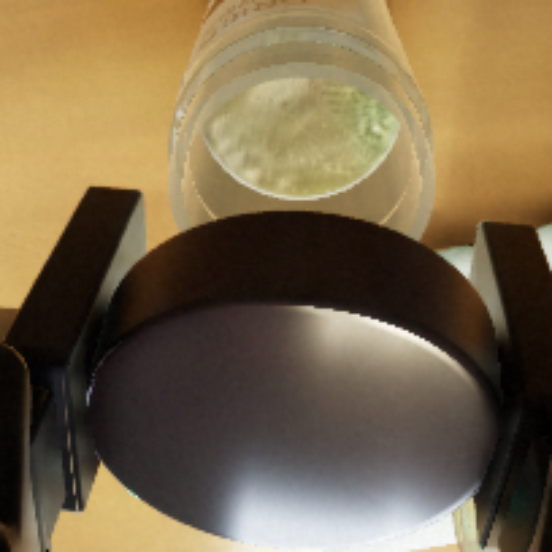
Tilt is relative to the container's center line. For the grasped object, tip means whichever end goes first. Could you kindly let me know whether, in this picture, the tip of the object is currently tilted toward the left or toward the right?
The tip is tilted toward the right.
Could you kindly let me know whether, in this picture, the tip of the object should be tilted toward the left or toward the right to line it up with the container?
The tip should be tilted toward the left.
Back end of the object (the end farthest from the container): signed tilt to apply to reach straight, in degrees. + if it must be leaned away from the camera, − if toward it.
-11°
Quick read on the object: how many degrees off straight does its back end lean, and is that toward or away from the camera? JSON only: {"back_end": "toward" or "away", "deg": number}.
{"back_end": "away", "deg": 11}
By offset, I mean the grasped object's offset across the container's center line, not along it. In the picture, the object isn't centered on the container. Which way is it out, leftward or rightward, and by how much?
Leftward, 0.6 mm
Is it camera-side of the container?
No.
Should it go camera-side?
Yes.
